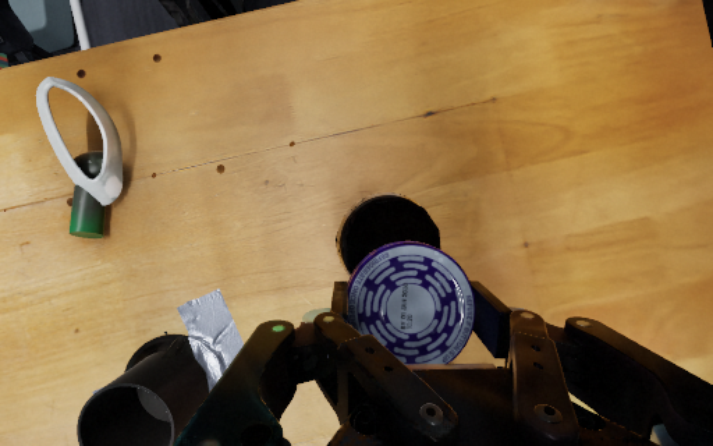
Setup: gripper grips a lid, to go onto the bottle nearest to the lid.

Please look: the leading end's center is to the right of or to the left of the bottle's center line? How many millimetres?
6 mm right
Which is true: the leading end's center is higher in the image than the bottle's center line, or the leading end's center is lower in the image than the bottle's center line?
lower
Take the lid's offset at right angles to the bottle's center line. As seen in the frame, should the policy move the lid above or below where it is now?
Above
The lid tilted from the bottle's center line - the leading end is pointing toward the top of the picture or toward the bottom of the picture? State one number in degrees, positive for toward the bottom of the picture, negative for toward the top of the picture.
3
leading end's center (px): x=407, y=305
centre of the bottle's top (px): x=391, y=246
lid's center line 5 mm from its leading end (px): x=409, y=307
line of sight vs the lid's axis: 16°
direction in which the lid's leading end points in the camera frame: [-0.03, 0.05, 1.00]
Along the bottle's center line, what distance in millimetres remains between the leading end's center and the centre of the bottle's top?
Hard to tell from nearly end-on: probably 6 to 26 mm. A side view would help.
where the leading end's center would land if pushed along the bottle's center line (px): x=401, y=294
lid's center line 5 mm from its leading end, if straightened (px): x=409, y=307
